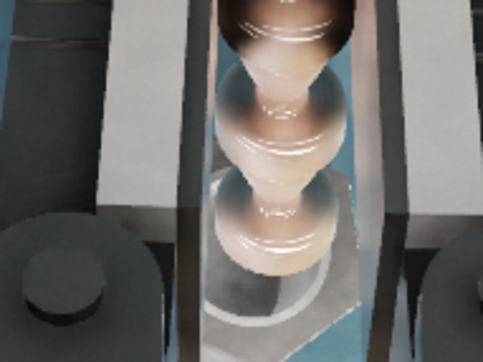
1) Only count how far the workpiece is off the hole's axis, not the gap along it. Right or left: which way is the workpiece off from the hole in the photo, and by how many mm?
Right, 1 mm

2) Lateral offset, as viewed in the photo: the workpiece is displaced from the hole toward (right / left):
Right

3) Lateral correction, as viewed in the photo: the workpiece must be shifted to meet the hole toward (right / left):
Left

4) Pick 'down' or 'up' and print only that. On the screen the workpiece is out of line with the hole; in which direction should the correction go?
down

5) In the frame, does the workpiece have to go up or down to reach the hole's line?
It has to go down in the frame.

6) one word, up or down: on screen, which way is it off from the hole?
up

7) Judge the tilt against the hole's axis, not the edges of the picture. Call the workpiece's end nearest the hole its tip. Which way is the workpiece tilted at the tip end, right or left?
Right

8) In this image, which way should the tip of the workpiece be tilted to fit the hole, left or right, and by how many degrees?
Left, 12 degrees

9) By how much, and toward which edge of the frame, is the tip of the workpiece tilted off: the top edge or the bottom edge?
18° toward the bottom edge

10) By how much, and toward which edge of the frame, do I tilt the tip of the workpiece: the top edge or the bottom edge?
18° toward the top edge

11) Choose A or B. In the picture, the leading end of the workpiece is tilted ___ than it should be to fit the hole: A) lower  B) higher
A
